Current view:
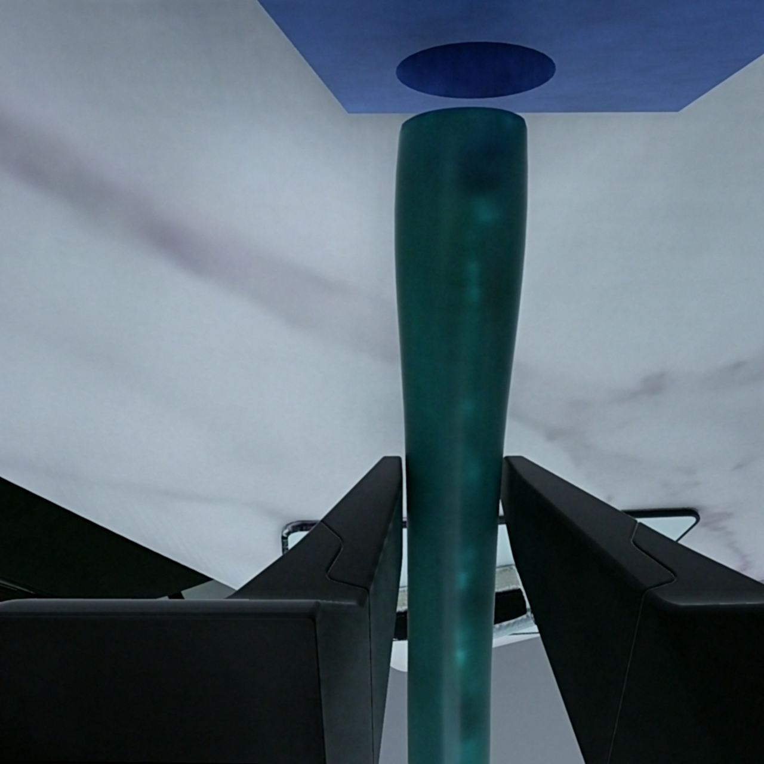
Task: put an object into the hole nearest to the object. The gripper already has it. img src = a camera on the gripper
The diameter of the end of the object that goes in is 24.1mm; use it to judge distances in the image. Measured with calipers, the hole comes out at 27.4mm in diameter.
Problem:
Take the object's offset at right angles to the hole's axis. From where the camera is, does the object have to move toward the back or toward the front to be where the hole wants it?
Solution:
back
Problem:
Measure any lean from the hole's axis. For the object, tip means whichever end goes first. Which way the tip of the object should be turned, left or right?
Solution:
It should be turned to the right.
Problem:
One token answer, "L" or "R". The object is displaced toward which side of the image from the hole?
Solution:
L
